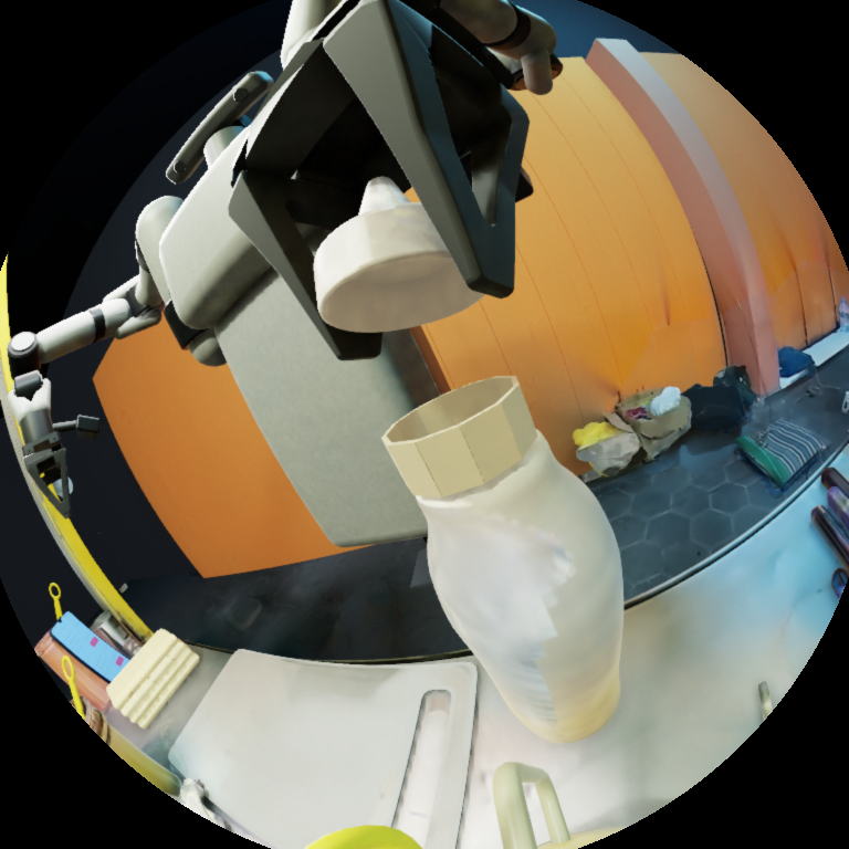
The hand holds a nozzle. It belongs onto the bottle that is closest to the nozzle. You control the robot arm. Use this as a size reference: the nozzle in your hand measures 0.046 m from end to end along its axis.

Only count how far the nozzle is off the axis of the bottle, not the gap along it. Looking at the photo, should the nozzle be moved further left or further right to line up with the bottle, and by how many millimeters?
Further left, 1.3 mm
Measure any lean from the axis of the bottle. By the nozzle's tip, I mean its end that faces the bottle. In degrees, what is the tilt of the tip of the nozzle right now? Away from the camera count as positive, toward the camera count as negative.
-17°
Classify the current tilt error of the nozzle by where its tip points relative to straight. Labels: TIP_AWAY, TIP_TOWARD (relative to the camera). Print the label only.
TIP_TOWARD
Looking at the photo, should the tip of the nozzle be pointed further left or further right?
It should be pointed further right.
